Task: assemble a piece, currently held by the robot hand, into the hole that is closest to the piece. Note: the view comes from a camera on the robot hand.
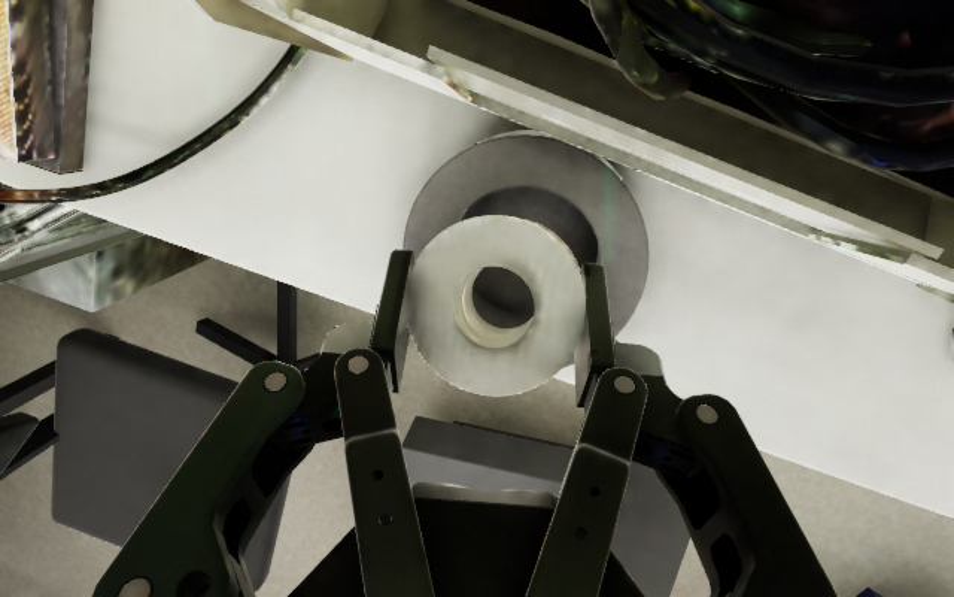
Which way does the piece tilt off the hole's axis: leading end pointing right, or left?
Right
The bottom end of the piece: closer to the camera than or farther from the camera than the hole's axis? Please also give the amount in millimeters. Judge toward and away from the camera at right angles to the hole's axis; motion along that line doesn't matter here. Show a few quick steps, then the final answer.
Leading end at (505, 294), hole at (521, 262)
Gap along the axis ≈ 7.6 mm
Pushed straight in, it lands at (508, 287)
Its miss has a component of 27.5 px farther from the camera
Scale that way ≈ 2.8 px/mm
Offset = 27.5 / 2.8 = 9.8 mm
Answer: 9.8 mm farther
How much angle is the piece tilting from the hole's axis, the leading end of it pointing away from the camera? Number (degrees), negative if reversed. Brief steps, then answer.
If it were straight, the piece would be seen about 20° from end-on
It's seen about 9° from end-on
Its rear end leans 20 - 9 = 11° closer to the camera, so its leading end points farther from the camera
Answer: 11
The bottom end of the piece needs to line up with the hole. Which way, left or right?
Right
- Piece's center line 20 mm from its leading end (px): (498, 302)
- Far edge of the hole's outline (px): (500, 330)
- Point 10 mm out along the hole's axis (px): (519, 271)
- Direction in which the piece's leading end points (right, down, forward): [0.16, -0.12, 0.98]
